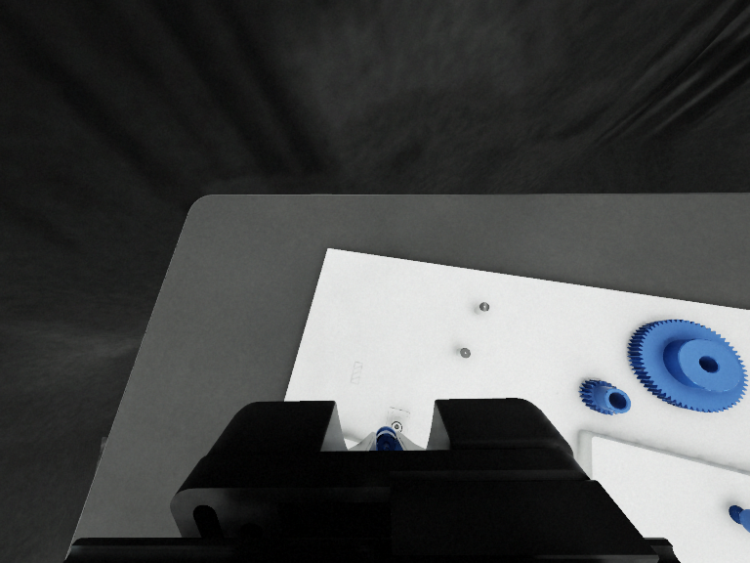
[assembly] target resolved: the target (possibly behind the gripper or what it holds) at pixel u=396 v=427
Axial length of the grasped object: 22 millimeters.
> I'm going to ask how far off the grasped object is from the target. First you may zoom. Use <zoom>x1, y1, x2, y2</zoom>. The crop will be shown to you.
<zoom>330, 380, 430, 480</zoom>
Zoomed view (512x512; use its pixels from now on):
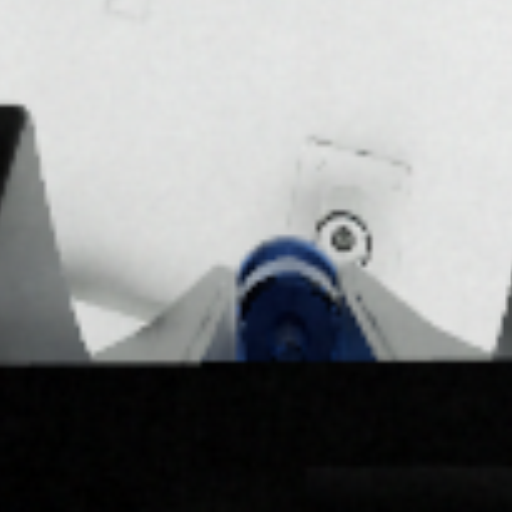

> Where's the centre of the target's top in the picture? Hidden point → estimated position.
(342, 244)

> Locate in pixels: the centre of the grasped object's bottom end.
(287, 301)

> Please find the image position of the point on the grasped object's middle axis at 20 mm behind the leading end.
(289, 357)

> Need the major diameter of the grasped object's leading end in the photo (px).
137 px

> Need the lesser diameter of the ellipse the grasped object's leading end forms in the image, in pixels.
116 px

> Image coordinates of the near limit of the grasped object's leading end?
(302, 236)

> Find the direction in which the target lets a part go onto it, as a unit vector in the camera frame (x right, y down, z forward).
[0.14, 0.28, 0.95]

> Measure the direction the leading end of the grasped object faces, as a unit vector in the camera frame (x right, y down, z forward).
[0.04, 0.33, 0.94]

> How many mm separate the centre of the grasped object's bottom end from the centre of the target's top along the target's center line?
30.9 mm

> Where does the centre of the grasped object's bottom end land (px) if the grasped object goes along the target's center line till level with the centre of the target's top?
(308, 226)

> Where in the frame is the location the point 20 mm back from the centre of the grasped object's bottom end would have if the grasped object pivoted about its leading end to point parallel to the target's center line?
(268, 368)

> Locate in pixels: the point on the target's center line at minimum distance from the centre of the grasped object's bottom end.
(327, 324)

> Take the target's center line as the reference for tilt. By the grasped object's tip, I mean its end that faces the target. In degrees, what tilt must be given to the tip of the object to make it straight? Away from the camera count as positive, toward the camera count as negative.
-5°

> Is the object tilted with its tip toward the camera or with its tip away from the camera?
It's tilted 5° with its tip away from the camera.

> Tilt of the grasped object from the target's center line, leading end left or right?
left

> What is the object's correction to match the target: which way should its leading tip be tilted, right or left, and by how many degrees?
Right, 5 degrees

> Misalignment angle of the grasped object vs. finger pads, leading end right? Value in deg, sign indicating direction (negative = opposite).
0

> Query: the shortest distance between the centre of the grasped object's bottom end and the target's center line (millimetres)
5.3 mm
